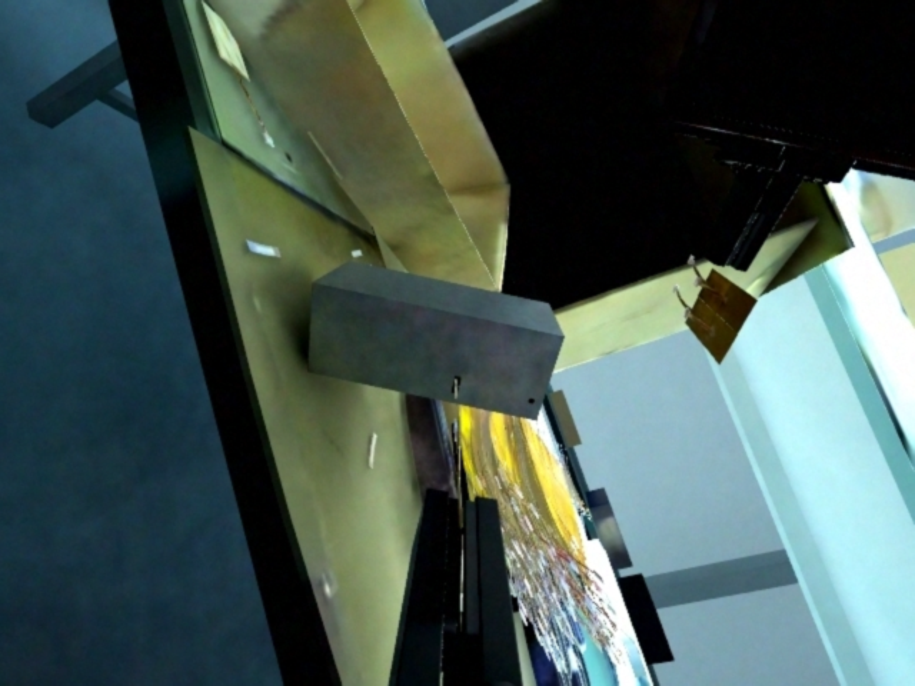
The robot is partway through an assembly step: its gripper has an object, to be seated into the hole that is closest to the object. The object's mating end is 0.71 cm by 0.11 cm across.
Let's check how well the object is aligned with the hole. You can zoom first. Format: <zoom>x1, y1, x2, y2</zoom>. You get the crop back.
<zoom>390, 310, 540, 460</zoom>
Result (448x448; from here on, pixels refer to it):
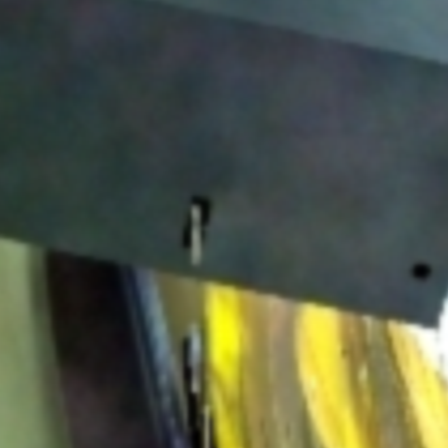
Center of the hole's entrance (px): (197, 223)
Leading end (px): (195, 225)
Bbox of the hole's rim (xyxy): [182, 197, 212, 249]
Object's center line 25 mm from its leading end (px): (197, 308)
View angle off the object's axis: 29°
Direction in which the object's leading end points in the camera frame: [-0.01, -0.38, 0.92]
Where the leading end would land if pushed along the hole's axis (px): (196, 222)
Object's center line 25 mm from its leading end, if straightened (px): (182, 309)
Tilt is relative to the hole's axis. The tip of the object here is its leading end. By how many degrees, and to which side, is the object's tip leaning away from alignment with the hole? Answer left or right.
5 degrees, left
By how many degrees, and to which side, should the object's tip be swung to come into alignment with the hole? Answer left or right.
5 degrees, right
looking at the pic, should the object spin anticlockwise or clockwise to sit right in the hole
clockwise
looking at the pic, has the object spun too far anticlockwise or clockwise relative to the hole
anticlockwise
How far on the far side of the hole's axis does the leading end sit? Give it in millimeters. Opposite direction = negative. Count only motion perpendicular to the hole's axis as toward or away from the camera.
-0.3
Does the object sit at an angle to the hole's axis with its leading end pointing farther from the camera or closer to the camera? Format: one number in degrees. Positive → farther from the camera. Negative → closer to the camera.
1
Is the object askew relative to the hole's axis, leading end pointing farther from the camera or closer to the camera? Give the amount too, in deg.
1° farther
